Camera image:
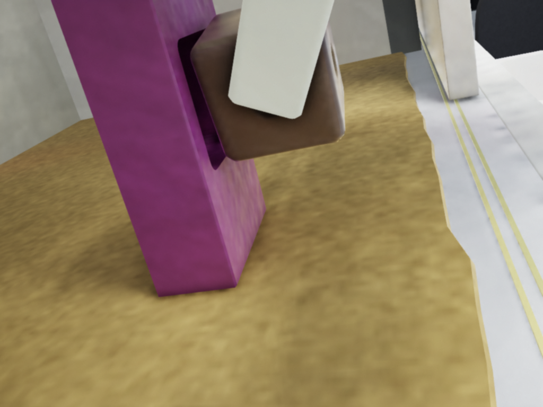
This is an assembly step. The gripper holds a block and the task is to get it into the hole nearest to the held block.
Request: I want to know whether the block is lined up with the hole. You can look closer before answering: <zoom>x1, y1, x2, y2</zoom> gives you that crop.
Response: <zoom>120, 0, 420, 300</zoom>
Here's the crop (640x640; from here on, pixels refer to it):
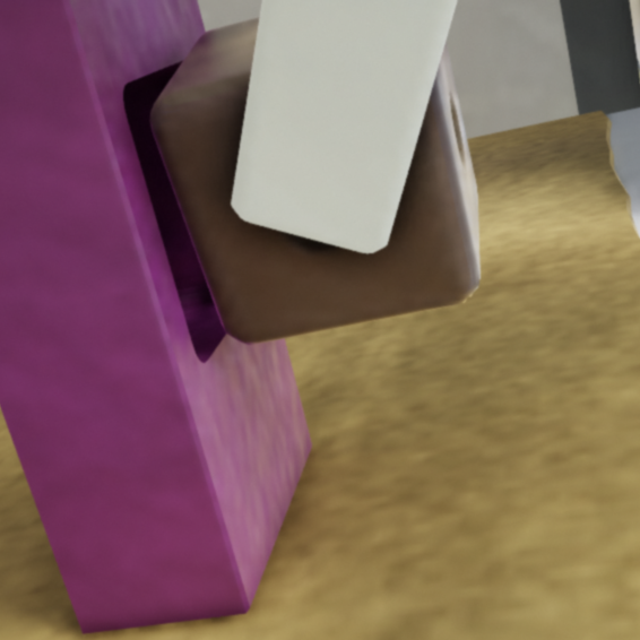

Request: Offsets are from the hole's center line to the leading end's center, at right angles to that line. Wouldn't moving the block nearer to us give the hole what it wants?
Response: No

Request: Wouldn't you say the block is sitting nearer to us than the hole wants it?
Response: Yes

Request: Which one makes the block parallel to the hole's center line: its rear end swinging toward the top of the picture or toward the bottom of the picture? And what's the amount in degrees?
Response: 0.8 degrees down

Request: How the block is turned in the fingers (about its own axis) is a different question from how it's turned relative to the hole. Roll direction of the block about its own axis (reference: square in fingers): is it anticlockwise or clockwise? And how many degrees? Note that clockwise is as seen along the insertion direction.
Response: 3.9 degrees anticlockwise

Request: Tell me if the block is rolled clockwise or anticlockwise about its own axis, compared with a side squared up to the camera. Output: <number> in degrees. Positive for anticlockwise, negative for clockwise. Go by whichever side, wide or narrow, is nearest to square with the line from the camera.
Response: 18.9

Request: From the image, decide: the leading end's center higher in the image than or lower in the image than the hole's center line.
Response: higher

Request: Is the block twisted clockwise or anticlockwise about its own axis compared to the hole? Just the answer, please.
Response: anticlockwise

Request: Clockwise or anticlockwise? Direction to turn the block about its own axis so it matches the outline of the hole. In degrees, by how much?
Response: 10.7 degrees clockwise
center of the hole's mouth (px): (197, 203)
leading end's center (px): (209, 188)
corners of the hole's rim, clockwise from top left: (117, 86), (194, 55), (256, 290), (200, 371)
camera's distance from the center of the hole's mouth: 16.5 cm
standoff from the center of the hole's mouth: 2.5 mm
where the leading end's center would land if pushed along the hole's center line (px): (192, 192)
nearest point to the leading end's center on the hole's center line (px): (213, 200)
